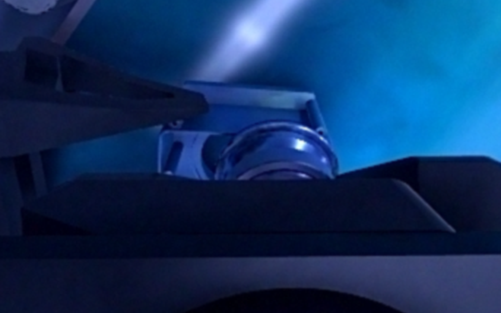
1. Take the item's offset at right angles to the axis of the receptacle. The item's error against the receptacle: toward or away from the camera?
Toward
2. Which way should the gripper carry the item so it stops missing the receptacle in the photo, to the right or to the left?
It should carry it to the left.
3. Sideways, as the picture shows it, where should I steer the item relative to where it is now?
Further left
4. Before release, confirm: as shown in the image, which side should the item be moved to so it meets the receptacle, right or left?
Left
